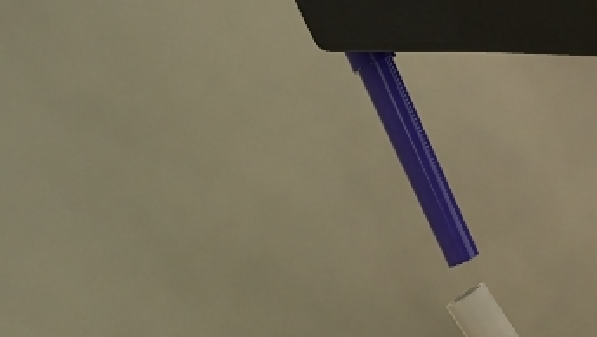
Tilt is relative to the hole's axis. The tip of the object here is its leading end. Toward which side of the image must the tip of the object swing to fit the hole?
Right

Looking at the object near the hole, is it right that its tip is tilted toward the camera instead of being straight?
No

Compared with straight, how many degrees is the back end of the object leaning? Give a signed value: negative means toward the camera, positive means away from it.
-6°

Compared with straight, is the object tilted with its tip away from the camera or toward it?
It's tilted with its tip away from the camera.

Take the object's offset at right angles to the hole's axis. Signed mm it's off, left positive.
-3.3 mm
